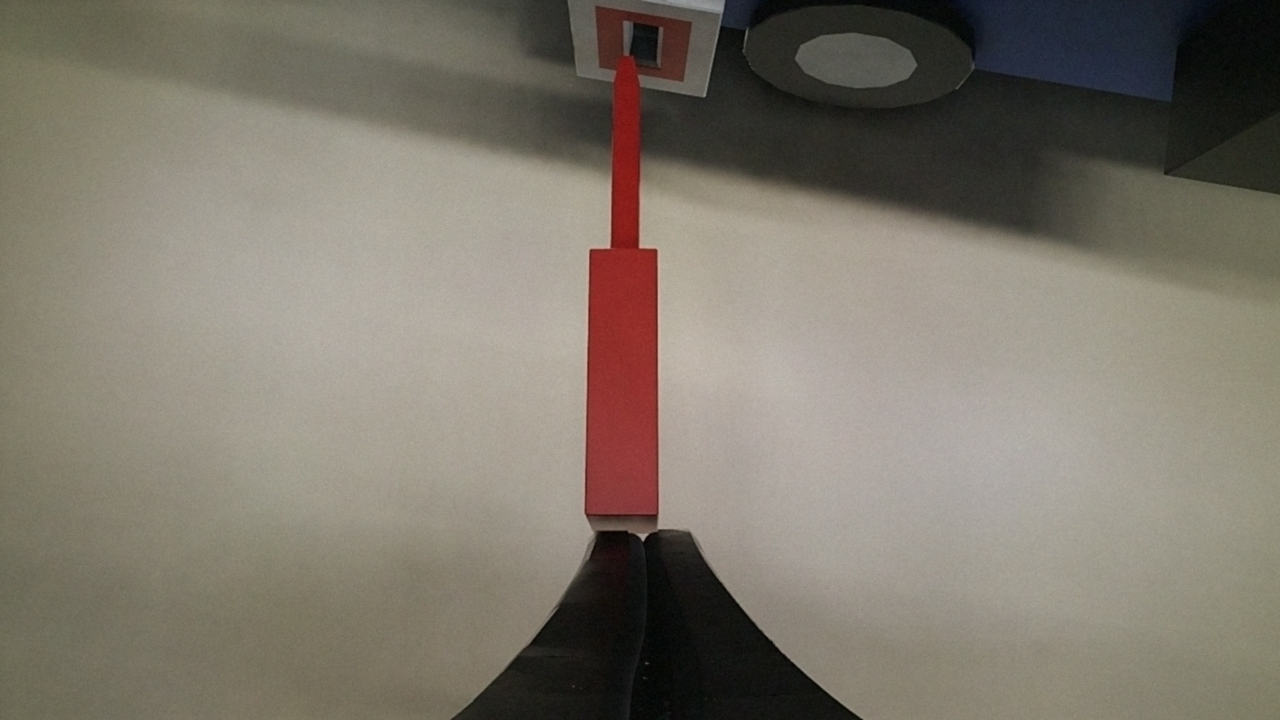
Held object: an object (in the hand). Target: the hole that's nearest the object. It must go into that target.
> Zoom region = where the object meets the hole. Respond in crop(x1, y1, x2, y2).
crop(520, 0, 780, 260)
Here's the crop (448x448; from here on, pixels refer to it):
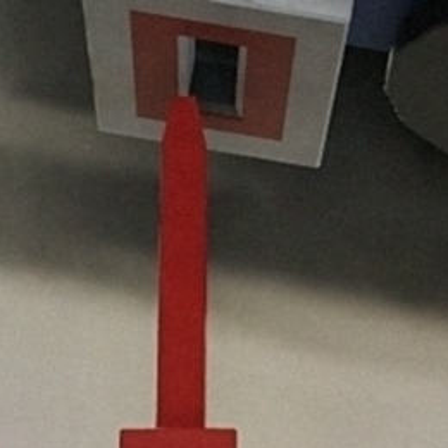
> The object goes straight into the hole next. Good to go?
Not yet. Swing the object's back end 9 degrees to the left and 12 degrees further from the camera, pivoting on its leading end. Roll it 3 degrees clockwise, as seen from its back end. Move the object 2 mm to the right and 4 mm nearer to the camera. Then push it straight in.
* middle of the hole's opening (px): (210, 78)
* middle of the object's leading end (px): (184, 113)
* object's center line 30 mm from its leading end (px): (183, 417)
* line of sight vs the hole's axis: 66 degrees
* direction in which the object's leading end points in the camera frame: [0.00, -0.96, 0.30]
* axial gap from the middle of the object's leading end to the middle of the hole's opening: 2 mm
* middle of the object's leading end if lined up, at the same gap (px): (206, 100)
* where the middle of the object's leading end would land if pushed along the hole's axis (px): (188, 92)
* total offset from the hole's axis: 4 mm
